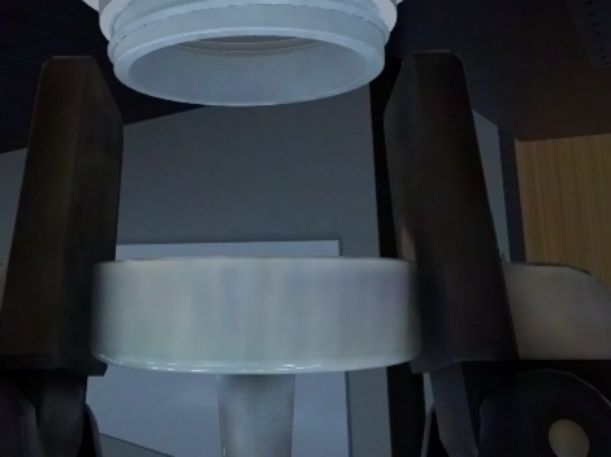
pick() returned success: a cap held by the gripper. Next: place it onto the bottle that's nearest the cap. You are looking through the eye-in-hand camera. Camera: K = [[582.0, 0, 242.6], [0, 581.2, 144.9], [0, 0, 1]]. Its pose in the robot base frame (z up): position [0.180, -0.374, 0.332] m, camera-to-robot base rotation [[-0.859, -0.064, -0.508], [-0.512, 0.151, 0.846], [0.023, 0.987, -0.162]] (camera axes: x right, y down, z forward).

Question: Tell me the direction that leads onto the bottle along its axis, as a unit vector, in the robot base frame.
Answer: [0.00, 0.00, -1.00]
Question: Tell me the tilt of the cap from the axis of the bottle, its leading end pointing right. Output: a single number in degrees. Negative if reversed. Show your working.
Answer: Leading end at (254,264)
20 mm back along its center line: (256,435)
If it were straight, that would be at (258,431)
The difference has a component of 2.6 px left
At about 8.29 px/mm, that's 2.6 / 8.29 = 0.3 mm
Its tail end leans asin(0.3 / 20) = 1° that way, so its leading end points right
=> 1
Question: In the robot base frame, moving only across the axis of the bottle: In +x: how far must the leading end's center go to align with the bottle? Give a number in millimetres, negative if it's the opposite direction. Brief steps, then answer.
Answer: Move right ≈ -0.1 mm, along [-0.85, -0.53, 0.00]
Move away from the camera ≈ -3.7 mm, along [-0.53, 0.85, 0.00]
x: -0.1 × -0.85 + -3.7 × -0.53 = 2.0 mm
=> 2.0
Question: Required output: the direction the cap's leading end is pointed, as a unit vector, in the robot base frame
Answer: [-0.06, 0.06, -1.00]
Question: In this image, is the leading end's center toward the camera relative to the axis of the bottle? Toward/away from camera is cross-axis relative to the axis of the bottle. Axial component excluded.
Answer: no
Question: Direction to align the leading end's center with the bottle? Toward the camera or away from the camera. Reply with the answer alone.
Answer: toward
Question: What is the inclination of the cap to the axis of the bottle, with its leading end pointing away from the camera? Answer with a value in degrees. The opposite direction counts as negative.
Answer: 5
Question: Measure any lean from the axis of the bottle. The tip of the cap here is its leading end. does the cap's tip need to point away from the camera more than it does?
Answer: no
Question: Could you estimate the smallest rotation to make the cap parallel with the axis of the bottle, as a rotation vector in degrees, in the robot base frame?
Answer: [-4, -3, 0]
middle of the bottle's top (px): (249,77)
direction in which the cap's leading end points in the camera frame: [-0.01, -0.97, 0.24]
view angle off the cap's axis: 87°
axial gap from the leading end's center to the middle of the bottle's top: 23.7 mm
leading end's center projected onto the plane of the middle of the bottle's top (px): (249,84)
